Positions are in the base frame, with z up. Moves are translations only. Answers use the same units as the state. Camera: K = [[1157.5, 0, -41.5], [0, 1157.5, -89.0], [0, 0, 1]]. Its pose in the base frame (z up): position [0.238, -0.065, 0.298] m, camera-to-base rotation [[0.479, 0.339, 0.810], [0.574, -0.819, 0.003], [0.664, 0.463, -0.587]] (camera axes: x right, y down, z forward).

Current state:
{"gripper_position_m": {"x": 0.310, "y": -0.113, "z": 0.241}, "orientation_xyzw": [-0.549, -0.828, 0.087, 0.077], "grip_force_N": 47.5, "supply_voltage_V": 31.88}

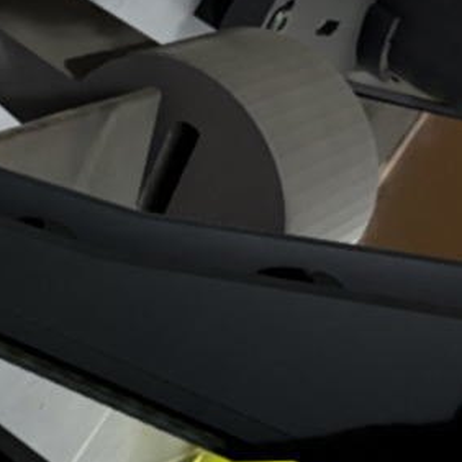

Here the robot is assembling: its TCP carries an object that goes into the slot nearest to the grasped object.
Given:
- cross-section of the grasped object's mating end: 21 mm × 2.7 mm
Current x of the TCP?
0.310

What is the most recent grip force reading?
47.5 N

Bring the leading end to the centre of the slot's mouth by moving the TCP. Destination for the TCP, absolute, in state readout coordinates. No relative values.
{"x": 0.313, "y": -0.115, "z": 0.245}

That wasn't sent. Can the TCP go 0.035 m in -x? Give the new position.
{"x": 0.275, "y": -0.113, "z": 0.241}
